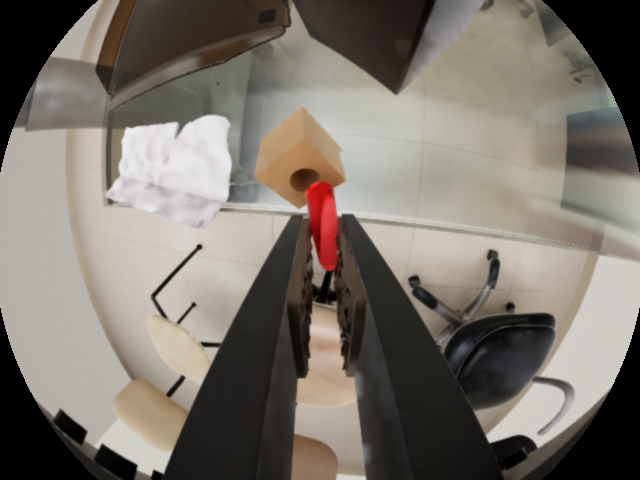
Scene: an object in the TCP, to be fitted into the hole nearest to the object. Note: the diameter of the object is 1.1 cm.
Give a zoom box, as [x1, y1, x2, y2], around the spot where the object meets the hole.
[250, 140, 420, 310]
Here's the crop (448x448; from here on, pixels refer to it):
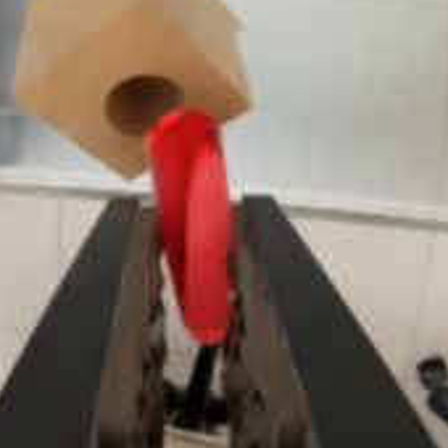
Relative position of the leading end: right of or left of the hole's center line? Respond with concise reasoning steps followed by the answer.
Leading end at (183, 139), hole at (146, 107)
Gap along the axis ≈ 5.3 mm
Pushed straight in, it lands at (181, 115)
Its miss has a component of 34.2 px right
Scale that way ≈ 6.71 px/mm
Offset = 34.2 / 6.71 = 5.1 mm
Answer: Right
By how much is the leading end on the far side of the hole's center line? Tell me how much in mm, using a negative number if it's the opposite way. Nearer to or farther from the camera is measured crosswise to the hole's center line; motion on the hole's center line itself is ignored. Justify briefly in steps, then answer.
Leading end at (183, 139), hole at (146, 107)
Gap along the axis ≈ 5.3 mm
Pushed straight in, it lands at (181, 115)
Its miss has a component of 10.7 px away from the camera
Scale that way ≈ 4.97 px/mm
Offset = 10.7 / 4.97 = 2.2 mm
Answer: 2.2
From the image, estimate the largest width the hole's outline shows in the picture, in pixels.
84 px
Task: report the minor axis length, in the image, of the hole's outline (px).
63 px
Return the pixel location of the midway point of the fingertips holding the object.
(192, 288)
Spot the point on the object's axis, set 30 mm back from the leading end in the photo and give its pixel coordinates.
(207, 321)
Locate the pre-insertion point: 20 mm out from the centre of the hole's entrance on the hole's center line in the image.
(152, 211)
